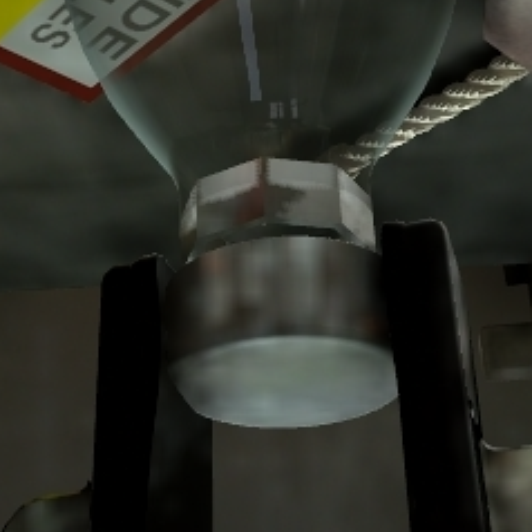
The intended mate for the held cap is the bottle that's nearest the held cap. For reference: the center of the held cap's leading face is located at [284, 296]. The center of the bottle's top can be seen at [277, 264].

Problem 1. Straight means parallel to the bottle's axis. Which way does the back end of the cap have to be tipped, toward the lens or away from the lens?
Away from the lens

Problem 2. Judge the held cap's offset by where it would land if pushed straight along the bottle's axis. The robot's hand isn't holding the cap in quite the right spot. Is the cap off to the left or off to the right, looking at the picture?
It's off to the right.

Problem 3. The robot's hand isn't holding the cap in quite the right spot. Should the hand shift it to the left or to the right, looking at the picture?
It should shift it to the left.

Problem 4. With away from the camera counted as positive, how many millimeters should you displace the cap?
2.8 mm

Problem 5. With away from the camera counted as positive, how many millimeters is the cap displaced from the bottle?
-2.8 mm
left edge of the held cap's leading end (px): [164, 301]
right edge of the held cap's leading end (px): [406, 290]
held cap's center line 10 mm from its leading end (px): [288, 371]
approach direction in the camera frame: [-0.02, -0.89, 0.46]
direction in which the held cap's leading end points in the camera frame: [-0.02, -0.87, 0.49]
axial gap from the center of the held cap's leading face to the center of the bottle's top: 5.8 mm
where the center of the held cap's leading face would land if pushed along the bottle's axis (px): [282, 254]
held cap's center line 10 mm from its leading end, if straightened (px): [288, 372]
